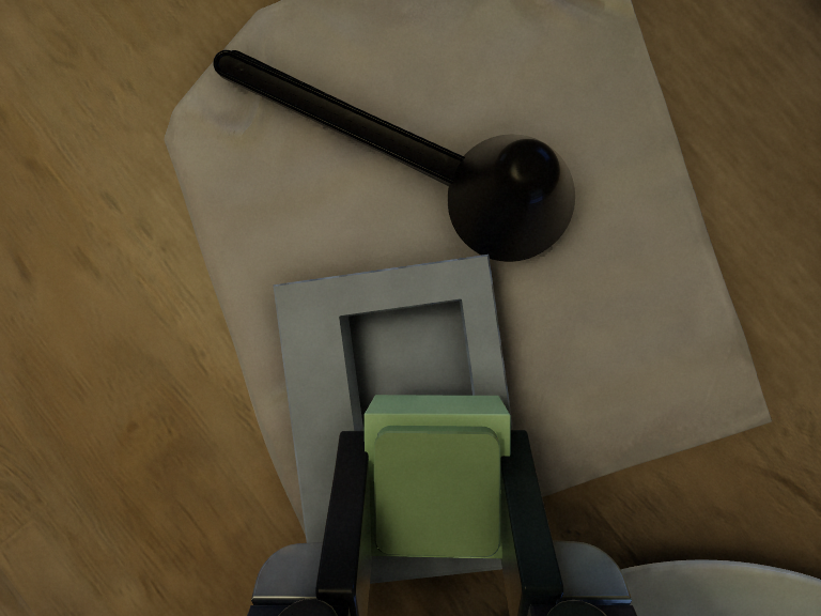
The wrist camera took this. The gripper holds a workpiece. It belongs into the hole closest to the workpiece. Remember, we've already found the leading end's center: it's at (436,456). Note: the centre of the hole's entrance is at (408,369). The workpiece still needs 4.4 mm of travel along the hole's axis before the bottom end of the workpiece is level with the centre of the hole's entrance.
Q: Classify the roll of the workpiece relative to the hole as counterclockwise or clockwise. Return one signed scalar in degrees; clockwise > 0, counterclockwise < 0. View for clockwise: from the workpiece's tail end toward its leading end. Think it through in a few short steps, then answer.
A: Across its leading end, its midline runs from (375,455) to (499,457)
Matched to the hole, that would run from (375,464) to (498,449)
So it's rolled about 8° clockwise
Answer: 8

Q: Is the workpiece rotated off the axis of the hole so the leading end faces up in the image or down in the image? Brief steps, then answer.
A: Leading end at (436,456)
20 mm back along its center line: (436,487)
If it were straight, that would be at (436,482)
The difference has a component of 4.7 px down in the image
At about 4.64 px/mm, that's 4.7 / 4.64 = 1.0 mm
Its tail end leans asin(1.0 / 20) = 3° that way, so its leading end points up in the image
Answer: Up

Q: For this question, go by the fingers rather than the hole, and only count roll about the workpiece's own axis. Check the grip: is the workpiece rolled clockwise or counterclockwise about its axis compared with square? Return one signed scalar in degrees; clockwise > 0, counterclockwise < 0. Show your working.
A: Across its leading end, its midline runs from (375,455) to (499,457)
Square in the fingers, that would run from (375,457) to (499,456)
So it's rolled about 1° clockwise
Answer: 1

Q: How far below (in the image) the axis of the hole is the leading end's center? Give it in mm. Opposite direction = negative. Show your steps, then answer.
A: Leading end at (436,456), hole at (408,369)
Gap along the axis ≈ 4.4 mm
Pushed straight in, it lands at (436,452)
Its miss has a component of 82.6 px down in the image
Scale that way ≈ 3.78 px/mm
Offset = 82.6 / 3.78 = 21.9 mm
Answer: 21.9

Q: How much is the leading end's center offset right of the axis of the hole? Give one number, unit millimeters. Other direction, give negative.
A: 7.6

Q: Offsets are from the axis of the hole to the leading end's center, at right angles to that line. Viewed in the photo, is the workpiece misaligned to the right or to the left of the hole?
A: Right
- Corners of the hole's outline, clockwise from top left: (338,315), (461,298), (479,423), (355,439)
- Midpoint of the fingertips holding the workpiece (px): (435,454)
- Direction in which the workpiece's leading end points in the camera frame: [0.05, -0.03, 1.00]
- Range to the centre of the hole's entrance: 13.5 cm
